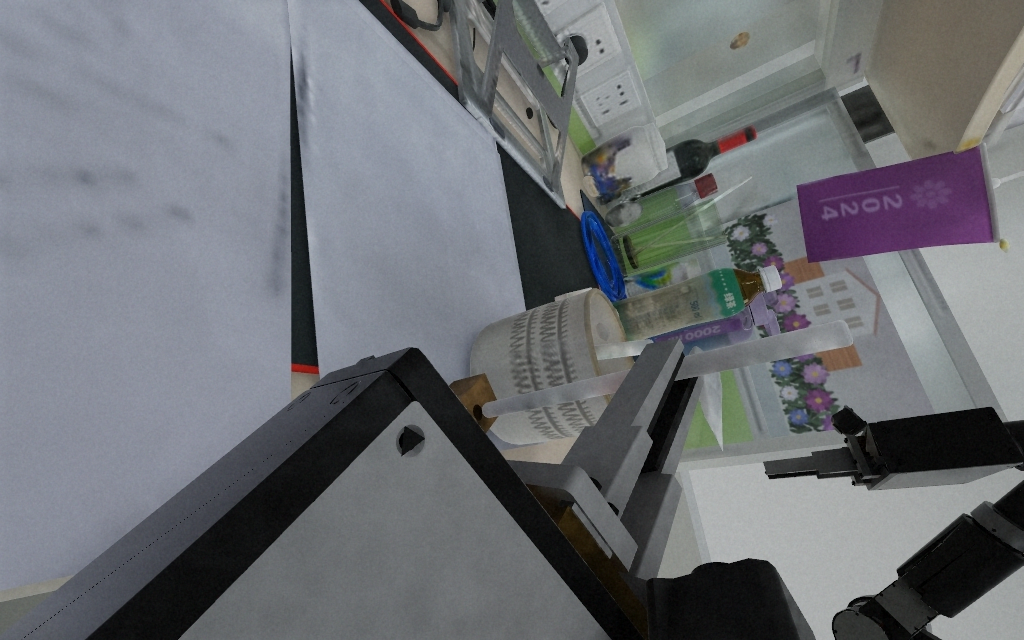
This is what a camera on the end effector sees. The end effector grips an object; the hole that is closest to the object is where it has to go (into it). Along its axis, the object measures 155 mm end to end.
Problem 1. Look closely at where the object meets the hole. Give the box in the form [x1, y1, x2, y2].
[430, 330, 530, 430]
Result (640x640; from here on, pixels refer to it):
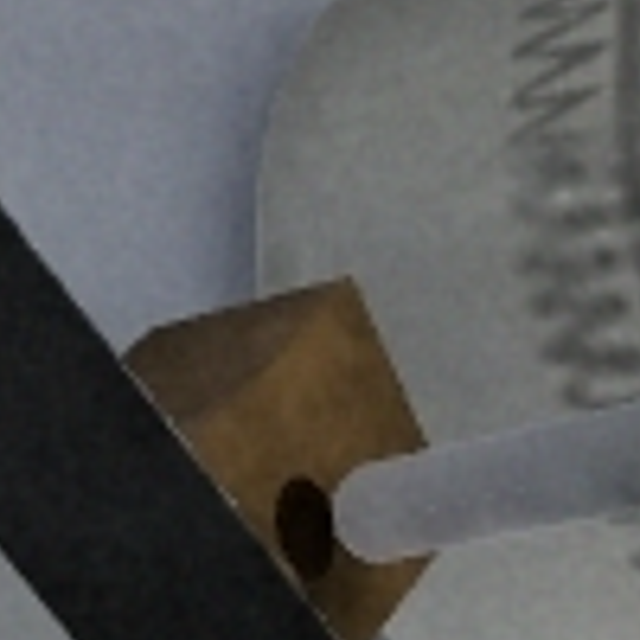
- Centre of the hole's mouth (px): [306, 527]
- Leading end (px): [360, 516]
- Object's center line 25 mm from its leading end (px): [583, 467]
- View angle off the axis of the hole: 56 degrees
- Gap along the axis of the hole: 3.1 mm
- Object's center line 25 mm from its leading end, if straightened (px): [623, 459]
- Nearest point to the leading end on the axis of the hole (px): [337, 521]
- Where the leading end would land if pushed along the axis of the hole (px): [329, 522]
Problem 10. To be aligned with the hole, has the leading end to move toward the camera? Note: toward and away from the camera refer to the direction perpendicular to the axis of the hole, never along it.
Yes
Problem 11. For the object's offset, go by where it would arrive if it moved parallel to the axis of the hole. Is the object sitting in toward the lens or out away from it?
out
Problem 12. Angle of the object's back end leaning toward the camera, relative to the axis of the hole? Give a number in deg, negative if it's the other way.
13
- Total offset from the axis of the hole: 3.5 mm
